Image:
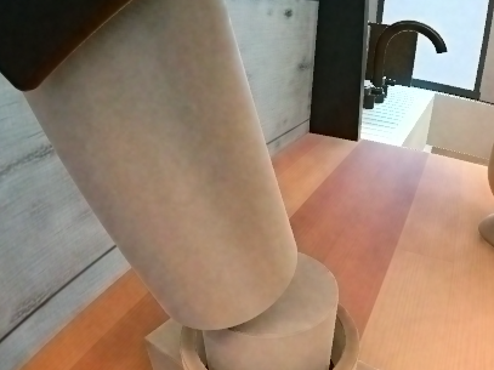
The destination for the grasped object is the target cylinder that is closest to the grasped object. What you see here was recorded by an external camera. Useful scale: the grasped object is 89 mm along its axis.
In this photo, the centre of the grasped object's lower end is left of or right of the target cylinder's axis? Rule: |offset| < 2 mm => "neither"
Left

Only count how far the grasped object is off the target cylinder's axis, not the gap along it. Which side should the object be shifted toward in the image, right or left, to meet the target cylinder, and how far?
Right, 8 mm

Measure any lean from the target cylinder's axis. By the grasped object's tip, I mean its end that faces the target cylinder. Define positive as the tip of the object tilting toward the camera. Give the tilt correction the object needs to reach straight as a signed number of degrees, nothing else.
12

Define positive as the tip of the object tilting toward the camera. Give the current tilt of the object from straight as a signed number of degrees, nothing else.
-12

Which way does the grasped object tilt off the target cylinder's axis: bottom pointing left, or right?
Right

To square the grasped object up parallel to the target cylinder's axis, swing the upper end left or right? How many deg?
Right, 16°

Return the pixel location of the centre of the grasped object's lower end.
(225, 266)

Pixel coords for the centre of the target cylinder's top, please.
(267, 285)

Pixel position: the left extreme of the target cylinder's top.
(196, 287)

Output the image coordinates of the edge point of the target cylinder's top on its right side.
(338, 282)

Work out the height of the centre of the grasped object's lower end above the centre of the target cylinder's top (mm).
5 mm

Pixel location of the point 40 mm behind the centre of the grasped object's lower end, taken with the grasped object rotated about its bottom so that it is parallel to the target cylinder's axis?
(219, 49)

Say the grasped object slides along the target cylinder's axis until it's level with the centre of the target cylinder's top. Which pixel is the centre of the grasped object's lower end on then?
(226, 288)
